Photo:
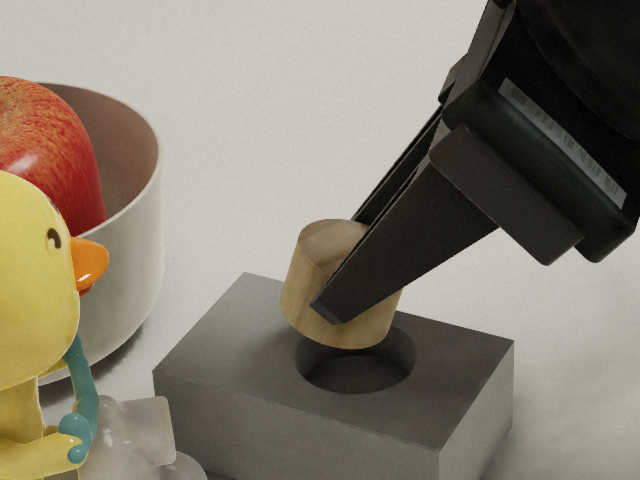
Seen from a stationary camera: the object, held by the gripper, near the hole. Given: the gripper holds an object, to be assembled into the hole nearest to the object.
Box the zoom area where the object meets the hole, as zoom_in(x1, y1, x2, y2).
zoom_in(170, 140, 490, 460)
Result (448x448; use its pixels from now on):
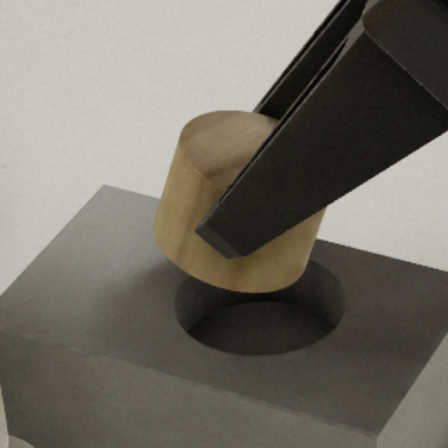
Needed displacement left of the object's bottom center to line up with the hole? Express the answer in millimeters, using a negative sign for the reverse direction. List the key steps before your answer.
Bottom at [229, 244], hole at [260, 302]
Gap along the axis ≈ 11.9 mm
Pushed straight in, it lands at [231, 292]
Its miss has a component of 27.8 px left
Scale that way ≈ 5.02 px/mm
Offset = 27.8 / 5.02 = 5.5 mm
Answer: -5.5
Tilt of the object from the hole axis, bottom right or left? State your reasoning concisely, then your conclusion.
Bottom at [229, 244]
10 mm back along its center line: [242, 203]
If it were straight, that would be at [227, 202]
The difference has a component of 15.3 px right
At about 5.13 px/mm, that's 15.3 / 5.13 = 3.0 mm
Its top leans asin(3.0 / 10) = 17° that way, so its bottom points left
Answer: Left
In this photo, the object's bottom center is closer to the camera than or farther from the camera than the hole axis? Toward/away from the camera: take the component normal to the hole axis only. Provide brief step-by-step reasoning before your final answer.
Bottom at [229, 244], hole at [260, 302]
Gap along the axis ≈ 11.9 mm
Pushed straight in, it lands at [231, 292]
Its miss has a component of 10.8 px farther from the camera
Scale that way ≈ 3.02 px/mm
Offset = 10.8 / 3.02 = 3.6 mm
Answer: Farther
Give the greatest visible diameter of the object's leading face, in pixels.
158
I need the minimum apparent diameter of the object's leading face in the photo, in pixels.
88
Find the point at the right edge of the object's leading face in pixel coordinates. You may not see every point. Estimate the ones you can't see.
[305, 259]
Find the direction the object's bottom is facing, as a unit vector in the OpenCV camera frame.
[-0.26, 0.81, 0.52]
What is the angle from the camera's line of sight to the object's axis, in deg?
56
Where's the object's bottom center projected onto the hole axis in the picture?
[258, 253]
